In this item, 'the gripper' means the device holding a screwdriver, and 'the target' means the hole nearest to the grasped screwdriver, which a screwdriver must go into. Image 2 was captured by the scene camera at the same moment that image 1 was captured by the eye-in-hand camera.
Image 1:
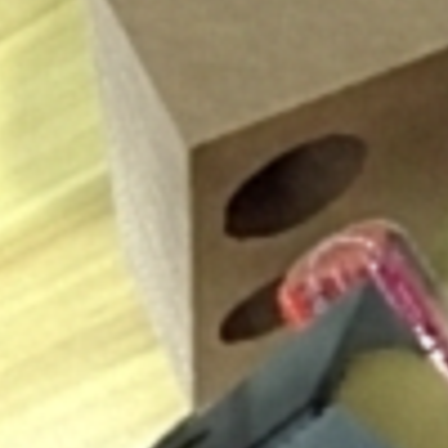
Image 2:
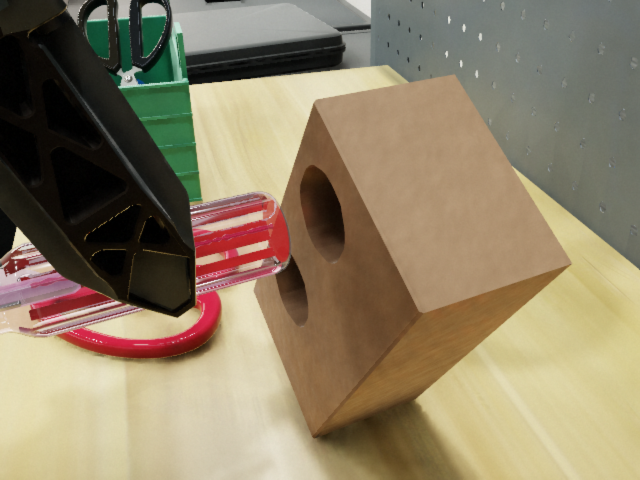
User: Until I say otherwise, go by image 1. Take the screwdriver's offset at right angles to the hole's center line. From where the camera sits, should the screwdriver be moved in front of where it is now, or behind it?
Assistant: in front
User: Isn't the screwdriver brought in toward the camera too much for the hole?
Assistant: No
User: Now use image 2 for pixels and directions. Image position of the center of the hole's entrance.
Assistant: (321, 214)
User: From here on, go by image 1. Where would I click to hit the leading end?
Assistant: (335, 256)
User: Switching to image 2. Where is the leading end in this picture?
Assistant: (278, 229)
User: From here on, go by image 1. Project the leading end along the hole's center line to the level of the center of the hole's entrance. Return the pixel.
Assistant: (297, 193)
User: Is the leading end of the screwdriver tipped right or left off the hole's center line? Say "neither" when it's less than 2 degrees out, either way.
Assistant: neither
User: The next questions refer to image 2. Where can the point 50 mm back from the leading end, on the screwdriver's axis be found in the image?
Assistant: (83, 278)
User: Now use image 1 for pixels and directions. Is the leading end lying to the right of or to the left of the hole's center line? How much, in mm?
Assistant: left, 0.5 mm
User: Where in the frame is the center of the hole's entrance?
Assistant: (297, 188)
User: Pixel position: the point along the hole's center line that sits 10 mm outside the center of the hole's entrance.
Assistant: (328, 239)
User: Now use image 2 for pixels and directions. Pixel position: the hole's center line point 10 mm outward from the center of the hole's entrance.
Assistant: (287, 223)
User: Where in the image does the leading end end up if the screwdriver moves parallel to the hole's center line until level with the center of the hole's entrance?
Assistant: (320, 218)
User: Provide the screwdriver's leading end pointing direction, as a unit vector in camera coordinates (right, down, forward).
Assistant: [0.89, -0.24, 0.38]
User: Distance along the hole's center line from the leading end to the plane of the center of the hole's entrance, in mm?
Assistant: 12.3 mm
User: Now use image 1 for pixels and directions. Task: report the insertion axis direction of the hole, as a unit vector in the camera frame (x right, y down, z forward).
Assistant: [-0.46, -0.69, 0.55]
